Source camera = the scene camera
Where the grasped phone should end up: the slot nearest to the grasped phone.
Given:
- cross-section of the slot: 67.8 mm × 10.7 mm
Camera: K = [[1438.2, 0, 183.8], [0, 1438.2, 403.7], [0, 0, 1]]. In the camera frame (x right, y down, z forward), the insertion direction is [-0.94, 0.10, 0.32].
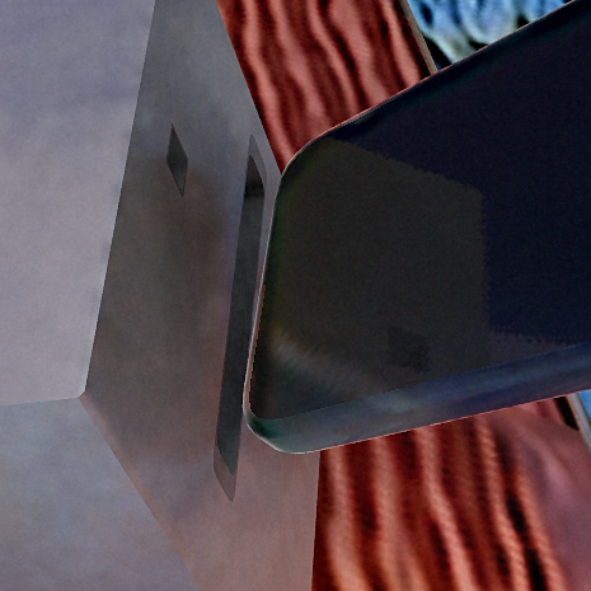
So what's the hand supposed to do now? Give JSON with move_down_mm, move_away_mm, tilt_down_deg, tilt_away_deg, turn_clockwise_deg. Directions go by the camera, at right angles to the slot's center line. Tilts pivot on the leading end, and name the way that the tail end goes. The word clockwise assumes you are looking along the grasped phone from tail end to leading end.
{"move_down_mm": -0.1, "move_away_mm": 0.1, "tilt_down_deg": 12, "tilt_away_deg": 22, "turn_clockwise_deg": 2}
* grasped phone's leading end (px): (271, 301)
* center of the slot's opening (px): (242, 305)
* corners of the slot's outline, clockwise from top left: (249, 149), (264, 187), (234, 480), (216, 445)
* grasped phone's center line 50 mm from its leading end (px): (514, 205)
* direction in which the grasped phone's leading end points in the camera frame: [-0.72, 0.25, 0.65]
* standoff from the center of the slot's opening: 5.3 mm
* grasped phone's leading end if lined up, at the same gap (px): (271, 301)
